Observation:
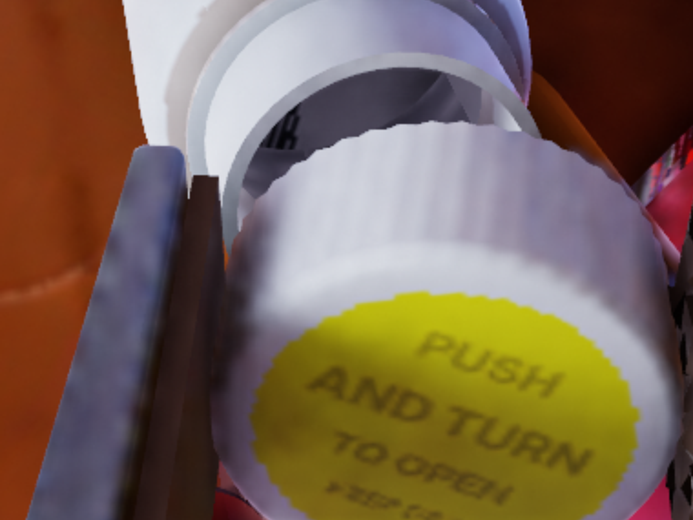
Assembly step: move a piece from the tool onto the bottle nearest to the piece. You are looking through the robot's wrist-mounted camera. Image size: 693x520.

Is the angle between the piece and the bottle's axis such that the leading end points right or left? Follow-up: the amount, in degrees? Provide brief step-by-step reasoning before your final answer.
Leading end at (446, 294)
10 mm back along its center line: (445, 384)
If it were straight, that would be at (477, 368)
The difference has a component of 35.7 px left
At about 12.59 px/mm, that's 35.7 / 12.59 = 2.8 mm
Its tail end leans asin(2.8 / 10) = 16° that way, so its leading end points right
Answer: Right, 16 degrees
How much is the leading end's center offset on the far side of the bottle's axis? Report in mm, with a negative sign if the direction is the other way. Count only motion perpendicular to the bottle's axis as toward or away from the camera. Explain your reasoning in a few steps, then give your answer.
Leading end at (446, 294), bottle at (388, 201)
Gap along the axis ≈ 14.7 mm
Pushed straight on, it lands at (407, 202)
Its miss has a component of 8.2 px farther from the camera
Scale that way ≈ 8.9 px/mm
Offset = 8.2 / 8.9 = 0.9 mm
Answer: 0.9
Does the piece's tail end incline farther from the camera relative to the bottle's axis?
Yes
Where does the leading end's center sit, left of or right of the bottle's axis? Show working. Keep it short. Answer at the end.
Leading end at (446, 294), bottle at (388, 201)
Gap along the axis ≈ 14.7 mm
Pushed straight on, it lands at (407, 202)
Its miss has a component of 17.8 px right
Scale that way ≈ 10.79 px/mm
Offset = 17.8 / 10.79 = 1.6 mm
Answer: Right
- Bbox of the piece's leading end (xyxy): [225, 121, 666, 444]
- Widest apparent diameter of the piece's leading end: 441 px
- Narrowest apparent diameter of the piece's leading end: 323 px
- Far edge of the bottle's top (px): (438, 324)
